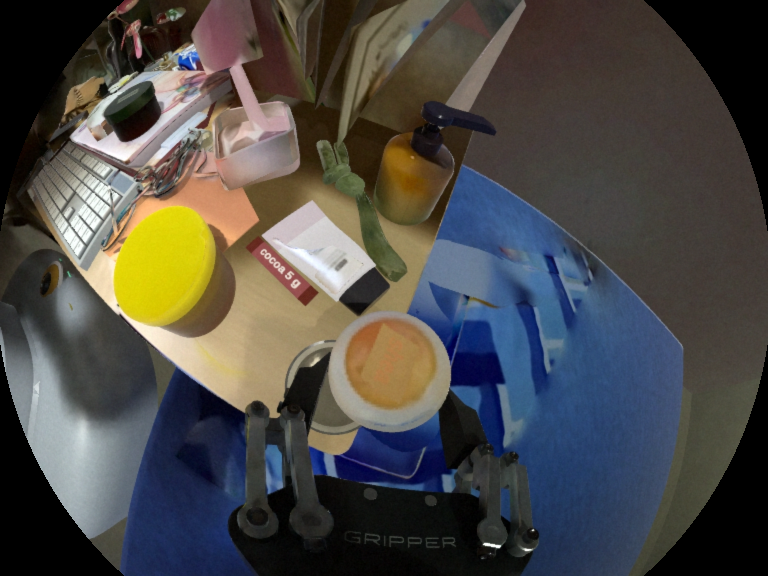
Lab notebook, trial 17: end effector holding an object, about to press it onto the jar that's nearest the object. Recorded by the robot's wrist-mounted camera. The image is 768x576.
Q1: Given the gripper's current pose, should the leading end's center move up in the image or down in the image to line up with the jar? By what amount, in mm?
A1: 9.4 mm down
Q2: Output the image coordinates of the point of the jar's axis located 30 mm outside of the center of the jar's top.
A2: (333, 388)
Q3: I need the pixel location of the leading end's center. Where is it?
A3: (387, 373)
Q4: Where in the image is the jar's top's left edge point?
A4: (284, 384)
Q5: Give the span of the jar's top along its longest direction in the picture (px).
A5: 98
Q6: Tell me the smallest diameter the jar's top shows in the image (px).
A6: 94
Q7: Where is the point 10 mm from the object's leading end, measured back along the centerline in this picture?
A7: (391, 370)
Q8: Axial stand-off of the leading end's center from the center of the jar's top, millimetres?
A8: Can't tell exactly when looking along the axis: about 9 to 27 mm. A side view would settle it.
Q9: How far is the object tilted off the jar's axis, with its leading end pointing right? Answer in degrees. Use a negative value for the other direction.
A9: -3
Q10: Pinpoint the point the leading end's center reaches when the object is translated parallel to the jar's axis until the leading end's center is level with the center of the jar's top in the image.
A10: (382, 374)
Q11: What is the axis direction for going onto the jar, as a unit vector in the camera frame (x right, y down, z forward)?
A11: [-0.18, 0.35, 0.92]
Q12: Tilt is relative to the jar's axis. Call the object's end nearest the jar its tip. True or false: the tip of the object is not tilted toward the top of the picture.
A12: True
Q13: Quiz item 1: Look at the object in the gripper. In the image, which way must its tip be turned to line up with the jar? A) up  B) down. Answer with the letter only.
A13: A
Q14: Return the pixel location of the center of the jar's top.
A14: (333, 387)
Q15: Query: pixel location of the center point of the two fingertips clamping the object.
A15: (386, 367)
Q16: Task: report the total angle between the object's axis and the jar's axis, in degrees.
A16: 8
